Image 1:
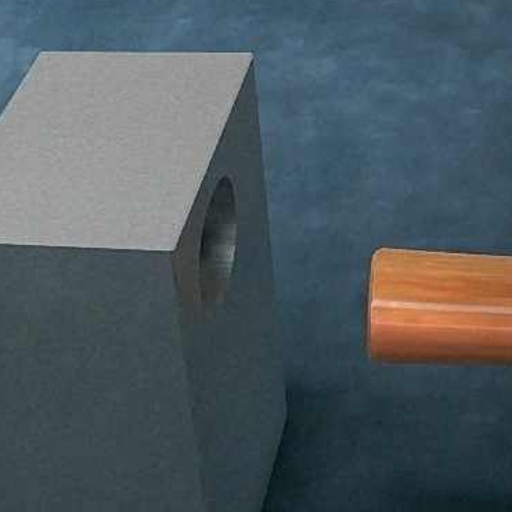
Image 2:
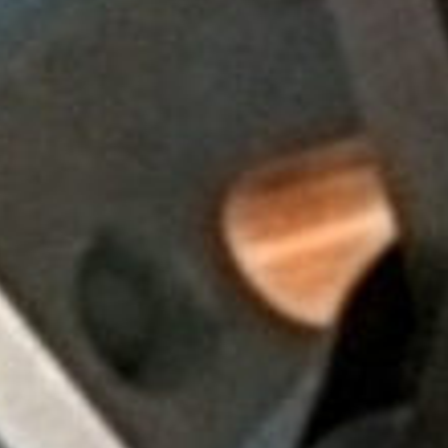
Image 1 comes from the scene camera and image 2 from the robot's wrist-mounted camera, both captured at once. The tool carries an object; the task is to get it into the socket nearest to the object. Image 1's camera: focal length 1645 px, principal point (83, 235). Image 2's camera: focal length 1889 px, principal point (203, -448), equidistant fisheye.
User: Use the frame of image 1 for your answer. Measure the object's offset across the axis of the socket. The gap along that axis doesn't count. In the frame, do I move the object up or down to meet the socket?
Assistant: up
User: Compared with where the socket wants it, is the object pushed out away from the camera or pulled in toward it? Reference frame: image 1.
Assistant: Pushed out
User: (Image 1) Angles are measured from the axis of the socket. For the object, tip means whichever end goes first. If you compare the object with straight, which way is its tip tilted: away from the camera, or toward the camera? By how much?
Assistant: Toward the camera, 5 degrees
